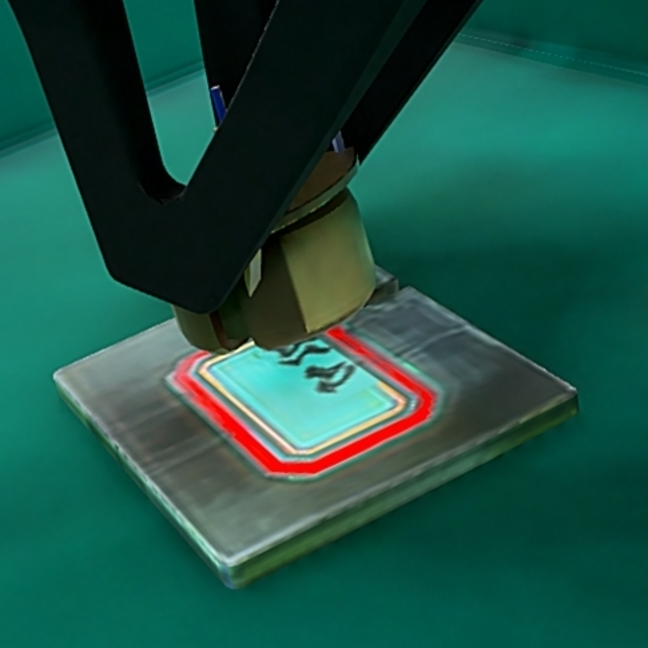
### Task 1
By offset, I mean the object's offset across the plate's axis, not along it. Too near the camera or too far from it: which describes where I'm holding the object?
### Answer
Too far from it.
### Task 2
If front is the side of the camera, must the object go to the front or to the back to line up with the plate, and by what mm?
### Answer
To the front, 1.0 mm.
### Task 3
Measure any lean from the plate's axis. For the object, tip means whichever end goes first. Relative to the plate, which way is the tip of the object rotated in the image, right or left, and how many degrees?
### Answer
Right, 4 degrees
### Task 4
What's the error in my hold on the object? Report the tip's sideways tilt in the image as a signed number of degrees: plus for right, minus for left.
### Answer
4°
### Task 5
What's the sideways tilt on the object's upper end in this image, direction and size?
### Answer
Left, 4°
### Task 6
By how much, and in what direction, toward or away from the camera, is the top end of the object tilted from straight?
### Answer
10° away from the camera
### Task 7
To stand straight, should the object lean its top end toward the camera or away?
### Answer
toward
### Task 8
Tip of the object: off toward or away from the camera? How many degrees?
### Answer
Toward, 10°
